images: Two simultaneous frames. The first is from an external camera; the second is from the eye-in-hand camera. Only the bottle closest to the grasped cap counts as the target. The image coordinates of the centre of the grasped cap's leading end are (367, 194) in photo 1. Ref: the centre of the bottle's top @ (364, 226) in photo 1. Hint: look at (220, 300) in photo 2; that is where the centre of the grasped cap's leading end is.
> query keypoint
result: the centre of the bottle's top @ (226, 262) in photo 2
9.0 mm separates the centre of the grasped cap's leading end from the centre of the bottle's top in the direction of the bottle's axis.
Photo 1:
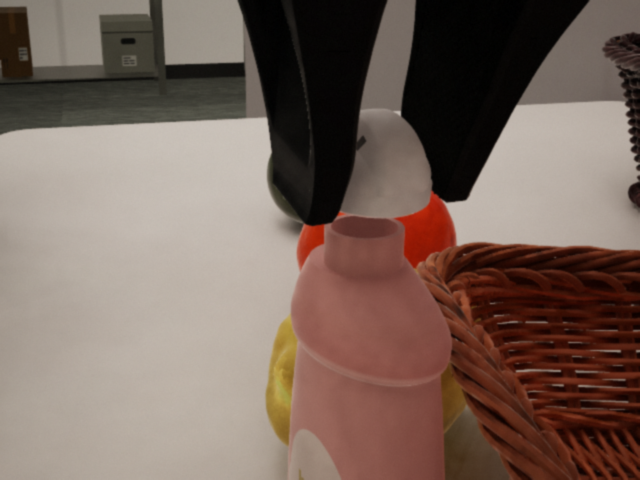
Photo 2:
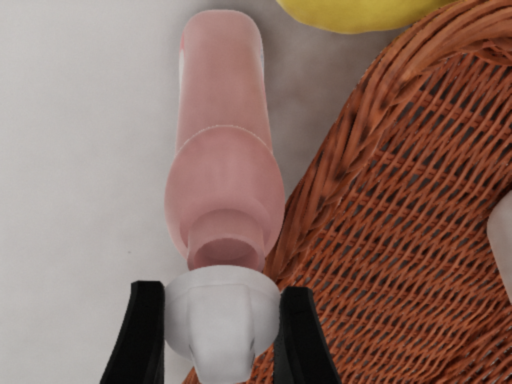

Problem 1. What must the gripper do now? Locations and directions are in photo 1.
Swing the grasped cap's back end 4.5° left and 4.5° away from the camera, pivoting on its leading end. Shift the grasped cap 3.6 mm away from the camera. Then guide it straight on.
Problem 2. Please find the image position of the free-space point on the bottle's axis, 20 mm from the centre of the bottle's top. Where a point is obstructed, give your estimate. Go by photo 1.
(366, 143)
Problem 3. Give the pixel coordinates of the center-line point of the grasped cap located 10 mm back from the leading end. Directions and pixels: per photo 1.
(372, 153)
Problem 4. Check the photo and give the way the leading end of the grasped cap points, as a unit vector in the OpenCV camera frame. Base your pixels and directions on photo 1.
[-0.08, 0.90, 0.43]
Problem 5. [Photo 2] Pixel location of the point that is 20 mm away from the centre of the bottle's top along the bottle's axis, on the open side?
(227, 328)
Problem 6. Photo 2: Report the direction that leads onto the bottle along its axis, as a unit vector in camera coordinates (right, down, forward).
[-0.05, -0.62, 0.78]
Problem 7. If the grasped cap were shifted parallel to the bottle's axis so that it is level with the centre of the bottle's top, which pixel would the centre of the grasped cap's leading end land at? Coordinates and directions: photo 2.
(220, 272)
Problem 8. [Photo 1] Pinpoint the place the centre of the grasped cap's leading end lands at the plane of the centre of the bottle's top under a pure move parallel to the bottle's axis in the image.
(366, 231)
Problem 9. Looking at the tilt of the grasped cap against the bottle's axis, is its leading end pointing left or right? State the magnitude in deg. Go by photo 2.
1.4° left
